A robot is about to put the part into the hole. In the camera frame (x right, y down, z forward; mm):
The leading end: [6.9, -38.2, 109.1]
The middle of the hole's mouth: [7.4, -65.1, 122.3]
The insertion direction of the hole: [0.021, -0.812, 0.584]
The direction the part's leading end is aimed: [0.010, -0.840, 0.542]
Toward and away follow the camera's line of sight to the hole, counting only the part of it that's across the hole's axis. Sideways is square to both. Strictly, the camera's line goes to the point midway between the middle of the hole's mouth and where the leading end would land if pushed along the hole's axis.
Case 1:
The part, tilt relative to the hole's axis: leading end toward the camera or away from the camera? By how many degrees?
3 degrees toward
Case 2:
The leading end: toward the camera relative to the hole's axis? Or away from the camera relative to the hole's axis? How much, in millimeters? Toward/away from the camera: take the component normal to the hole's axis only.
5 mm away
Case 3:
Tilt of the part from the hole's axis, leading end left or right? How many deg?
0 degrees
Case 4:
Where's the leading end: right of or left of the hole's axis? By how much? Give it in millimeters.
0 mm
